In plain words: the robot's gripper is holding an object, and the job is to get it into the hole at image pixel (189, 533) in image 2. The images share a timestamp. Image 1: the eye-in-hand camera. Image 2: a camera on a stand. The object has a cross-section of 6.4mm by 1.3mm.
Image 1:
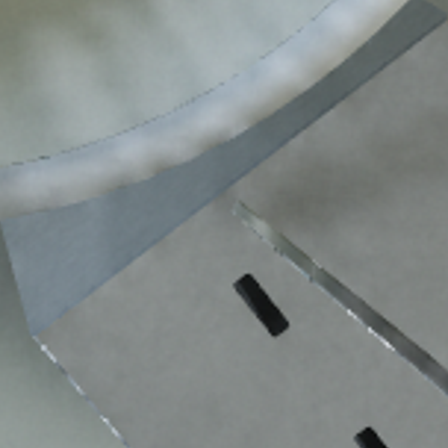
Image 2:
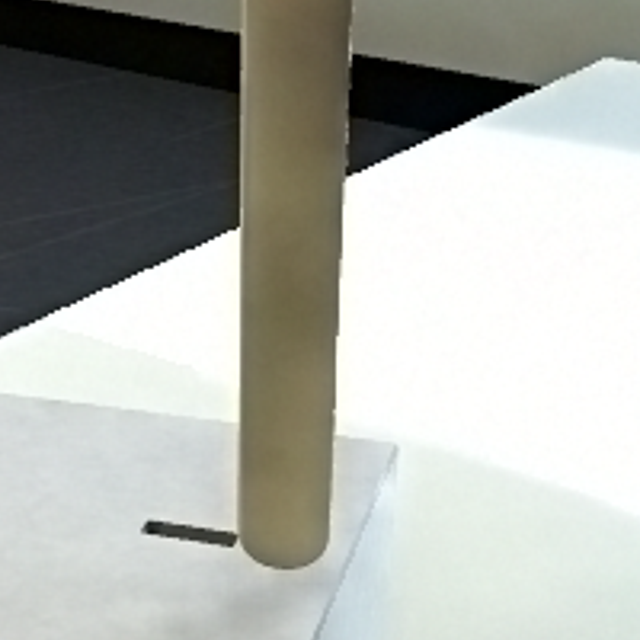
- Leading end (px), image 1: (251, 220)
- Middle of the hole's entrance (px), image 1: (261, 305)
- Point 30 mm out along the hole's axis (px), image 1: (331, 415)
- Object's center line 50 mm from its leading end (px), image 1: (426, 366)
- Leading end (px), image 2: (282, 565)
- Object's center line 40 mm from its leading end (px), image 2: (296, 42)
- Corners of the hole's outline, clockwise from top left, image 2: (147, 519), (240, 533), (233, 547), (139, 532)
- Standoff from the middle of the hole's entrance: 1.2 mm
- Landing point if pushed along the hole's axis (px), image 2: (282, 579)
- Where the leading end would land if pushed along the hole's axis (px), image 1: (249, 217)
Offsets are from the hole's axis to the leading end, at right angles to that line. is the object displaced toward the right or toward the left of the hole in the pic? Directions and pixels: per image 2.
toward the right
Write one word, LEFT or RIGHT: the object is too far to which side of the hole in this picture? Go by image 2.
RIGHT
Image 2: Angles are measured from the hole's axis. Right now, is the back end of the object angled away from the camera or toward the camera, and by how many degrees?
Toward the camera, 5 degrees
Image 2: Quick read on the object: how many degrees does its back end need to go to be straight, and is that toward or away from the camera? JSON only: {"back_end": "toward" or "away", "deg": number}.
{"back_end": "away", "deg": 5}
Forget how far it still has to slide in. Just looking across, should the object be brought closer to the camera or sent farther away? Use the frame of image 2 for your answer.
farther away
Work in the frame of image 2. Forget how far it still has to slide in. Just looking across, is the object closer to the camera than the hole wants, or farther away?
closer
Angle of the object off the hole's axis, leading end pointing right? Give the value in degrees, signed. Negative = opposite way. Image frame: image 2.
+1
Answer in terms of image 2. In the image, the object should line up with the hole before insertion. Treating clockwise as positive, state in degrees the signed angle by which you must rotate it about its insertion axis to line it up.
+10°
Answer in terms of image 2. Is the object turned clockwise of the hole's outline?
No.
